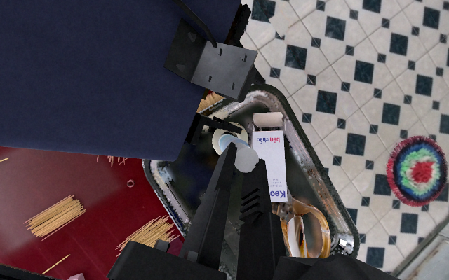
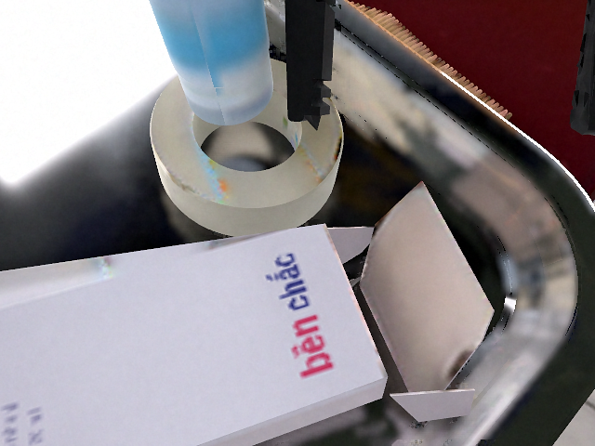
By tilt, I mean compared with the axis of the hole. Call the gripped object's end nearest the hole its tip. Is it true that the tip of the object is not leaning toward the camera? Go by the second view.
Yes
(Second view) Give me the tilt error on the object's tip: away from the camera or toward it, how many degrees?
Away from the camera, 2°
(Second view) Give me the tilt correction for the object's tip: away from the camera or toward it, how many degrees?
Toward the camera, 2°
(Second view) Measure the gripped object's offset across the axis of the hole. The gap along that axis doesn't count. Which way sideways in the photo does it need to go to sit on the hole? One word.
right
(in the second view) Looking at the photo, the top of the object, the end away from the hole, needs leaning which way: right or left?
right
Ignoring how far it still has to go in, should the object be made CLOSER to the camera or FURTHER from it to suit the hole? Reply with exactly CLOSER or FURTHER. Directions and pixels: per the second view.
CLOSER
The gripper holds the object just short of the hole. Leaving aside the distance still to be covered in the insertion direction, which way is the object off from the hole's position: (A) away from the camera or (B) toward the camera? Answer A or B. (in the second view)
A
